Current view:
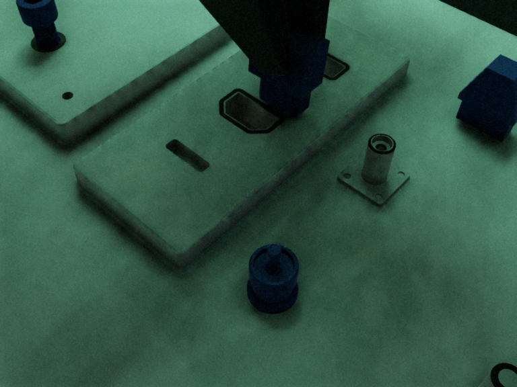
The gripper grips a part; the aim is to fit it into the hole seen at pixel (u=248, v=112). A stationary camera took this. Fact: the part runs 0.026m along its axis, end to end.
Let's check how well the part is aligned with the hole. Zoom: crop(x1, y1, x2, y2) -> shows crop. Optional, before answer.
crop(180, 0, 380, 200)
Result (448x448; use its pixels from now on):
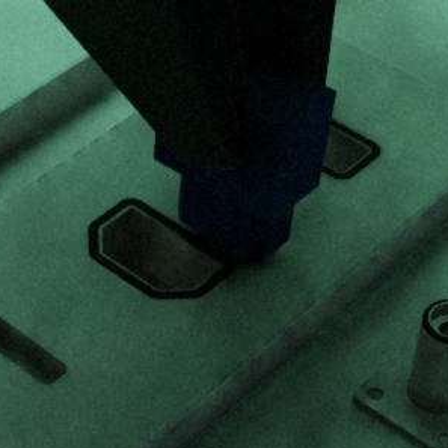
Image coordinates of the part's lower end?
(228, 227)
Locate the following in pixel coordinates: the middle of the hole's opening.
(153, 252)
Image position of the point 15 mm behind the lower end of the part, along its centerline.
(239, 145)
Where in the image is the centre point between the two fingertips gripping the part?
(253, 133)
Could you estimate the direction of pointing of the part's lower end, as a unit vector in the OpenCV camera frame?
[-0.07, 0.66, 0.75]
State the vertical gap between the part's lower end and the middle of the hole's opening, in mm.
3
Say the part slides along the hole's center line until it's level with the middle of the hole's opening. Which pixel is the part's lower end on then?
(228, 239)
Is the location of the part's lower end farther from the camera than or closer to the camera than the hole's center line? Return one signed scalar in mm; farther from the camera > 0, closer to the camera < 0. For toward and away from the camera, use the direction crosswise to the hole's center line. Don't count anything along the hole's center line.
3
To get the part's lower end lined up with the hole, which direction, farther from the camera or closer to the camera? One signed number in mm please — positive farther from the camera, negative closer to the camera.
-3
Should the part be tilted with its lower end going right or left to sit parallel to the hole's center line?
Right
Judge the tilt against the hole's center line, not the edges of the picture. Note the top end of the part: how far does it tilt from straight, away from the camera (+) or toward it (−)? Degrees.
3°
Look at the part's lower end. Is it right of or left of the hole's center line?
Right
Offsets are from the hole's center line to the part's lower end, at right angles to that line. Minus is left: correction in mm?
-11 mm
